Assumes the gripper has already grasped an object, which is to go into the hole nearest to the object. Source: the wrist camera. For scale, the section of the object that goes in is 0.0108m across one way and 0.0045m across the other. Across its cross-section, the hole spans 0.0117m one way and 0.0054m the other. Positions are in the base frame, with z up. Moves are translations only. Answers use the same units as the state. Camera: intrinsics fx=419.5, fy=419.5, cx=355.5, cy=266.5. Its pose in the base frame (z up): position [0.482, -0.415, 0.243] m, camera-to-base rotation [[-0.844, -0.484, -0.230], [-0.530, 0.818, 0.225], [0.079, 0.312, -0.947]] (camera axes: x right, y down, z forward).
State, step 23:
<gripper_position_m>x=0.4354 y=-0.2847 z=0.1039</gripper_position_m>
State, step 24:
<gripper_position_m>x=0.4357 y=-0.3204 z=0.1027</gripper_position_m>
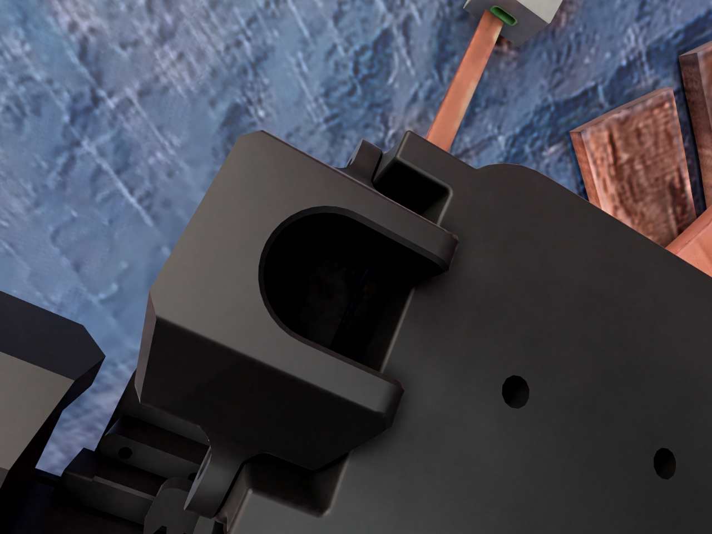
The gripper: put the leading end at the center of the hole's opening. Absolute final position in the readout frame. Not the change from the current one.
x=0.4323 y=-0.3230 z=0.1027
